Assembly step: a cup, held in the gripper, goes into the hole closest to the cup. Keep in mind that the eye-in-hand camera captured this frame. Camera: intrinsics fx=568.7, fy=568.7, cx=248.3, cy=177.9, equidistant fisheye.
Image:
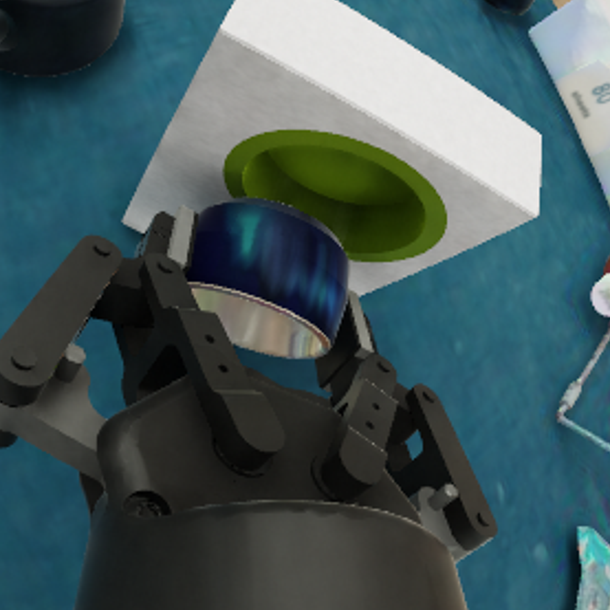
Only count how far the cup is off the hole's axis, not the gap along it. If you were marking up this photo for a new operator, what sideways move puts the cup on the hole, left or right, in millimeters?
Right, 15 mm

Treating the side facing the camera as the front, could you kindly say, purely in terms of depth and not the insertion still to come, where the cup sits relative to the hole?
Behind it

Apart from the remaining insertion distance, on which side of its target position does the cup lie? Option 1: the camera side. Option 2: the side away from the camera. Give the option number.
2

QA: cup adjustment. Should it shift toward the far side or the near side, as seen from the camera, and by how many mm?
Near side, 20 mm
